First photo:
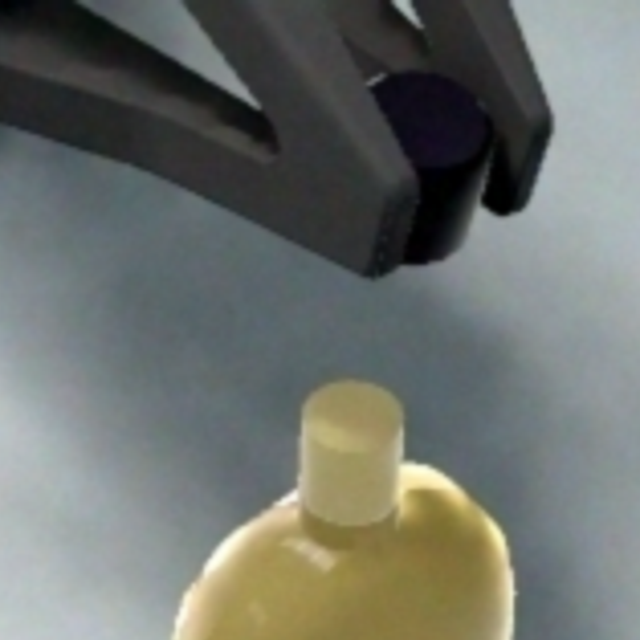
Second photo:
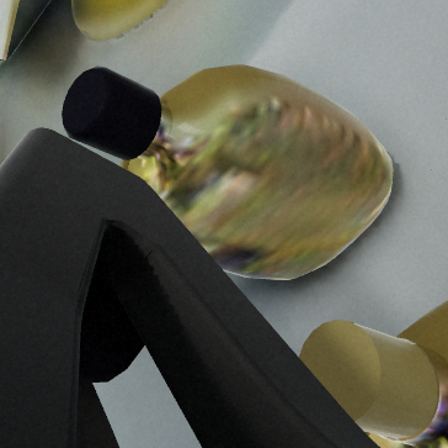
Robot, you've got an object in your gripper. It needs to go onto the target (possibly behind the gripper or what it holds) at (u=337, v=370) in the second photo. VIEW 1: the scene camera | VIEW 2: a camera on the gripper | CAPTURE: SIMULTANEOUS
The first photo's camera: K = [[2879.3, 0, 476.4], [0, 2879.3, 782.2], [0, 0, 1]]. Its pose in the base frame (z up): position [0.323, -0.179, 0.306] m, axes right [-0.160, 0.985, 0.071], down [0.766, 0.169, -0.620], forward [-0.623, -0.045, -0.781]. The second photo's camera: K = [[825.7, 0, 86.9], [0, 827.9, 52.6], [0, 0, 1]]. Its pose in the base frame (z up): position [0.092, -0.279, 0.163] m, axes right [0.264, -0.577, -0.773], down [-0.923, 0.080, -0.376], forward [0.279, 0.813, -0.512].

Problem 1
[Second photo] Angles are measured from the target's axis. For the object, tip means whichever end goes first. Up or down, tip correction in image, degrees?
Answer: Up 6°
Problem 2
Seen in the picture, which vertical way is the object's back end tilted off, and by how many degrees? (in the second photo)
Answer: Up, 6°
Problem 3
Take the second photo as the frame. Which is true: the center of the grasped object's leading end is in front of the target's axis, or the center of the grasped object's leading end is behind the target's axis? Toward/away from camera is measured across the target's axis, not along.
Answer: Behind
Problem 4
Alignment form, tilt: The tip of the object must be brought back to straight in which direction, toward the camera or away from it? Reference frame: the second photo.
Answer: The tip must be brought back 8° away from the camera.
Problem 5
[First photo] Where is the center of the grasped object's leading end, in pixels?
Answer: x=401, y=213
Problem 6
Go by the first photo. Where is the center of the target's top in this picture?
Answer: x=353, y=416
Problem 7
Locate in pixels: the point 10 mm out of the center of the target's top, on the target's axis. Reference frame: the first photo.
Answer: x=356, y=350
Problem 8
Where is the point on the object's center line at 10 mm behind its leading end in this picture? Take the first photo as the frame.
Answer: x=417, y=146
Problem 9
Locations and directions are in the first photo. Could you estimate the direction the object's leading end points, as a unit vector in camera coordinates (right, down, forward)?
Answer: [-0.18, 0.51, 0.84]
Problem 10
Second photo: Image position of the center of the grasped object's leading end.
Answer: x=120, y=307
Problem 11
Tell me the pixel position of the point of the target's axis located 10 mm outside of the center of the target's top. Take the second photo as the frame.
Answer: x=280, y=354
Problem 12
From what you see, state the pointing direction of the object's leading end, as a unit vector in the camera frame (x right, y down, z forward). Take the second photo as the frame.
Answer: [0.81, 0.46, 0.37]
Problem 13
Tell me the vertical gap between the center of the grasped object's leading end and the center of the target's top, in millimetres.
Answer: 30.2 mm
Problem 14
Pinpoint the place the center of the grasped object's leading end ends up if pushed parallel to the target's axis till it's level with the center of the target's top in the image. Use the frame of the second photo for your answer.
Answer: x=309, y=363
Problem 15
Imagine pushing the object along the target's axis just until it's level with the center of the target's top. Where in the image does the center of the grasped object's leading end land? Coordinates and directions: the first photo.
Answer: x=387, y=422
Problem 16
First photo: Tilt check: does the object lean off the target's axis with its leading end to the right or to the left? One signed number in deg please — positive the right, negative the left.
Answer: -6
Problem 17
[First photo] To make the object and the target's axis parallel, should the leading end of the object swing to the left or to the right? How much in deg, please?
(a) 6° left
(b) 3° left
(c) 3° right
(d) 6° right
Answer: d
